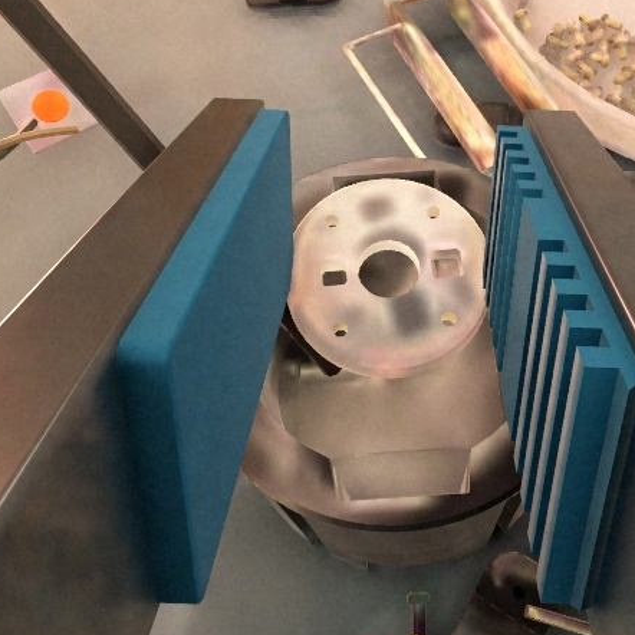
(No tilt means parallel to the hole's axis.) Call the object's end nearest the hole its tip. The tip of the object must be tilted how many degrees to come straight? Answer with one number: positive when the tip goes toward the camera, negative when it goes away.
+6°
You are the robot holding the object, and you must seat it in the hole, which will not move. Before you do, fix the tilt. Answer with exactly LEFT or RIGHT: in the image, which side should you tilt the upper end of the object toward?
LEFT
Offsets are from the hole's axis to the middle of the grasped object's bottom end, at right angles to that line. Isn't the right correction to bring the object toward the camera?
Yes
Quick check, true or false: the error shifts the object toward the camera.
False
